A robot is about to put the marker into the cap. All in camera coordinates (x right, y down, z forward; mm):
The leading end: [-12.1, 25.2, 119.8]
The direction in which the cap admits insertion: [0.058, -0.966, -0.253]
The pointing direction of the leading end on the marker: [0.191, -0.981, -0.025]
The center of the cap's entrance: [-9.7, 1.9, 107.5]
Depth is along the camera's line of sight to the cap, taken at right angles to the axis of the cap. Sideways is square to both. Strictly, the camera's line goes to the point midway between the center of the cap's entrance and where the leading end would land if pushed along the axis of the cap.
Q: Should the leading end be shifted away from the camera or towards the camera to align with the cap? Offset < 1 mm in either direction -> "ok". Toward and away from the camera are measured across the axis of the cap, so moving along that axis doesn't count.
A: Towards
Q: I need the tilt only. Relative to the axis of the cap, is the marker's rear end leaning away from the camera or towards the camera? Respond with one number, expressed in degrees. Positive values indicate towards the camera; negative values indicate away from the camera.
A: 12
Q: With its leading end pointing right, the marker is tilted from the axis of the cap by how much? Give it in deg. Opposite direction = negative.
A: 9
